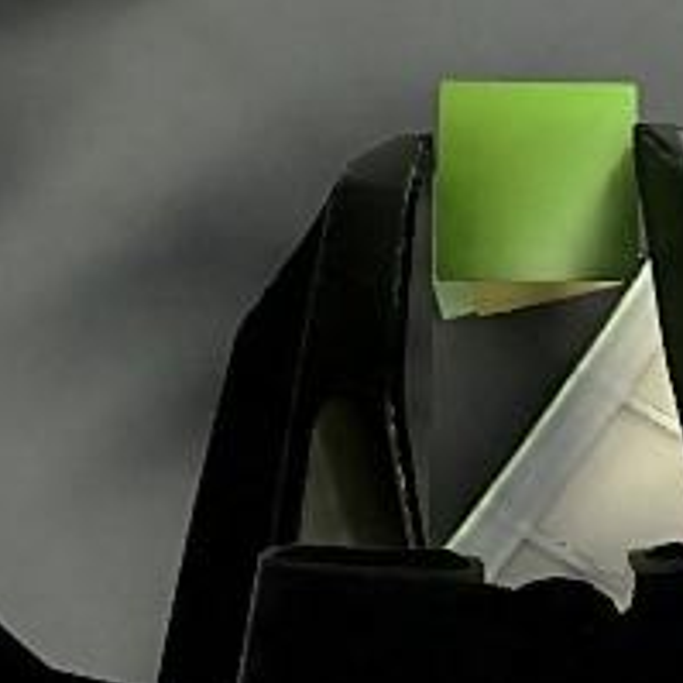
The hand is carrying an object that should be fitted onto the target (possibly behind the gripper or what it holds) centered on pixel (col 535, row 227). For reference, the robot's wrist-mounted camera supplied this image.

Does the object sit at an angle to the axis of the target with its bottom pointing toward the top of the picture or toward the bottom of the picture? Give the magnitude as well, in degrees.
Unclear from this view: somewhere between 14° up and 31° down. I'd look again from closer, or from another side.
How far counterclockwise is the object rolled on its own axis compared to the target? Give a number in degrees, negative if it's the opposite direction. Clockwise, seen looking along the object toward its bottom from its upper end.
-13
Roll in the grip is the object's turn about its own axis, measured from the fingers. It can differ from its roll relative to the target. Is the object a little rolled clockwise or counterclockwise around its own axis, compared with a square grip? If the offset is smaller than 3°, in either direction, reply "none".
none
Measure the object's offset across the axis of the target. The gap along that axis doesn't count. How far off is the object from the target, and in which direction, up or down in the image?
2 mm up
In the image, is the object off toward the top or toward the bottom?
Top
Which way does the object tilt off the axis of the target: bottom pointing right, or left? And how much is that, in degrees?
Unclear from this view: probably between 24° left and 20° right. A closer look or another angle would help.
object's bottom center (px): (537, 183)
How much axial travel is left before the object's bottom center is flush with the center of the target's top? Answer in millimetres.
Can't tell exactly when looking along the axis: about 32 to 48 mm. A side view would settle it.
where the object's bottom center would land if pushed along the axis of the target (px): (525, 214)
